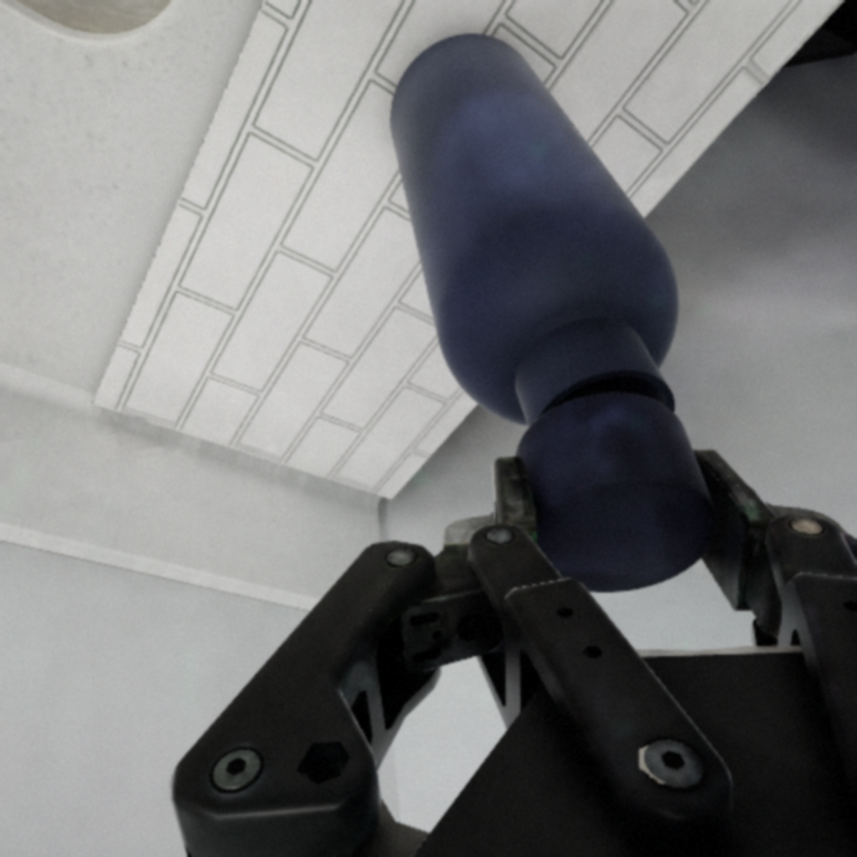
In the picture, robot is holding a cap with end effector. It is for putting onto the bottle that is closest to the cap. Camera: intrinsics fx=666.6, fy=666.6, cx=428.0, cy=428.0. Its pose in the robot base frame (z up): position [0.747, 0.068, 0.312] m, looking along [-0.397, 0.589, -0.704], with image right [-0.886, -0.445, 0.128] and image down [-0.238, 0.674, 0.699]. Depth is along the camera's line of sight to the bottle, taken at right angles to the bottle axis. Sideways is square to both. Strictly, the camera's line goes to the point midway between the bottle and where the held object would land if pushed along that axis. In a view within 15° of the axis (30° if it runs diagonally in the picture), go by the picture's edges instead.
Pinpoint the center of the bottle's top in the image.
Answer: [603, 425]
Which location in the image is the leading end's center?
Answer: [599, 453]
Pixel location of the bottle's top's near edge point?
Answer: [584, 378]
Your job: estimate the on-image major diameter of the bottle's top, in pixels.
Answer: 148
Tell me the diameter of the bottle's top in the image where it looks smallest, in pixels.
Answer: 94
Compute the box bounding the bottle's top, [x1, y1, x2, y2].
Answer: [534, 370, 674, 473]
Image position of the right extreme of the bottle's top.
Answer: [674, 396]
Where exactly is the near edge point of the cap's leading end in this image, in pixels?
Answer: [574, 396]
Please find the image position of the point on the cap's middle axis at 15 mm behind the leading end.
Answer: [609, 499]
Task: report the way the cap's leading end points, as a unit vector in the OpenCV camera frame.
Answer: [0.02, -0.69, 0.72]
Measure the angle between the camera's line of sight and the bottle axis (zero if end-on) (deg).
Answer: 49
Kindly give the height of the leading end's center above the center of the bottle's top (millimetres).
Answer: 5.7
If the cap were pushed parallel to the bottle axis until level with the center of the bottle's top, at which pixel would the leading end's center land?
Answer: [592, 437]
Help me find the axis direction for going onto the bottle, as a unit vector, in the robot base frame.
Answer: [0.00, 0.00, -1.00]
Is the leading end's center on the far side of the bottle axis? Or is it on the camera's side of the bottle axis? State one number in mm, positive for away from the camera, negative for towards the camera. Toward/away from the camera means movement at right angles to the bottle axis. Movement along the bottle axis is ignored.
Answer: 2.7
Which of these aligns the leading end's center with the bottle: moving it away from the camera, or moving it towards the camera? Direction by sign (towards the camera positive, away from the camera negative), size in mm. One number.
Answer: 2.7
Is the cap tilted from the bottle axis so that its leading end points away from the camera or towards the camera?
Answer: away
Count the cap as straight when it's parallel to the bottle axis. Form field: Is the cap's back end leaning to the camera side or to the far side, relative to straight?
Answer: The back end leans 4° to the camera side.
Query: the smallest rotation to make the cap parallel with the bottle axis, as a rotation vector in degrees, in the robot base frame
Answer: [3, -8, 0]
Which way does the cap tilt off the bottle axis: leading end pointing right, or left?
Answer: right
